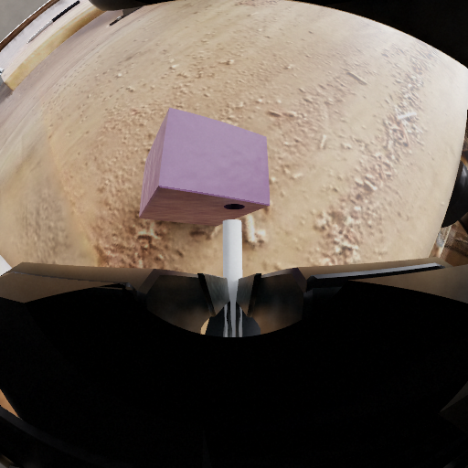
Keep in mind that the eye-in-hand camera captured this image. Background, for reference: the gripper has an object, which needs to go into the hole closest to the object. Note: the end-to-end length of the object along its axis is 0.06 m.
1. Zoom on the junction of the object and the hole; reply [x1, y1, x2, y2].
[150, 160, 290, 300]
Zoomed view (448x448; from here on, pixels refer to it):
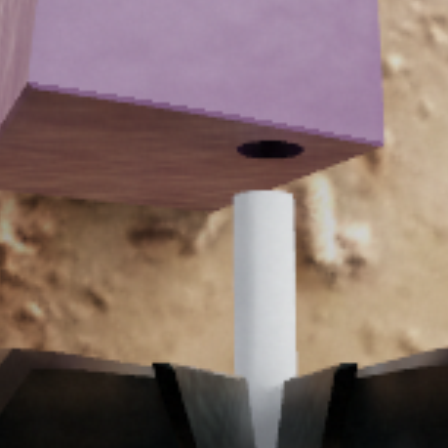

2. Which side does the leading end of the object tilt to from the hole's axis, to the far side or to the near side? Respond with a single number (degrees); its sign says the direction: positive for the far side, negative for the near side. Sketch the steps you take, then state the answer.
If it were straight, the object would be seen about 78° from end-on
It's seen about 77° from end-on
Its back end leans 78 - 77 = 1° to the near side, so its leading end points to the far side
=> 1

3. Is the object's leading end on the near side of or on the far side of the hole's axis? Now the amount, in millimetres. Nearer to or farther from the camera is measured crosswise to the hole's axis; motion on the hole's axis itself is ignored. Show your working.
Leading end at (263, 197), hole at (270, 150)
Gap along the axis ≈ 7.3 mm
Pushed straight in, it lands at (263, 143)
Its miss has a component of 6.4 px to the near side
Scale that way ≈ 2.07 px/mm
Offset = 6.4 / 2.07 = 3.1 mm
=> near side, 3.1 mm

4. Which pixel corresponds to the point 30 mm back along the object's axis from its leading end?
(266, 430)

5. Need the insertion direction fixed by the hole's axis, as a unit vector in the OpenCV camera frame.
[0.00, -0.99, 0.16]

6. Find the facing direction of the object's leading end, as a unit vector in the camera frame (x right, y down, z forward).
[-0.01, -0.98, 0.17]

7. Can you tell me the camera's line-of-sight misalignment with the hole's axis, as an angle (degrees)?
74°

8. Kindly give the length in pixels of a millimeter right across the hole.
7.3

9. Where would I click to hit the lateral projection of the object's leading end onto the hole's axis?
(270, 202)
